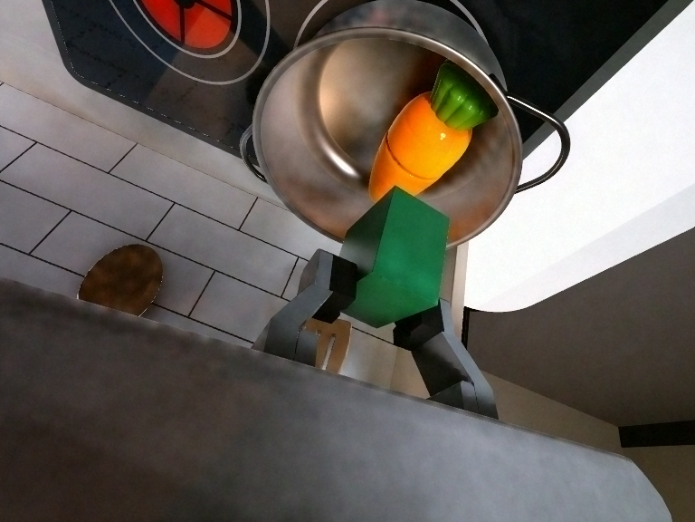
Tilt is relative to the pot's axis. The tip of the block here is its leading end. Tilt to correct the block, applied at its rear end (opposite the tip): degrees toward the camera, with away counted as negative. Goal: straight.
4°

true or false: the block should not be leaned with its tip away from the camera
false

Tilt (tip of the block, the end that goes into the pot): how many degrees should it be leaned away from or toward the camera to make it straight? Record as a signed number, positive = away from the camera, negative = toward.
4°

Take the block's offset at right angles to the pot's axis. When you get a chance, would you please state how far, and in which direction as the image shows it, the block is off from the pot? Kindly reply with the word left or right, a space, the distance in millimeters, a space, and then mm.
right 13.4 mm
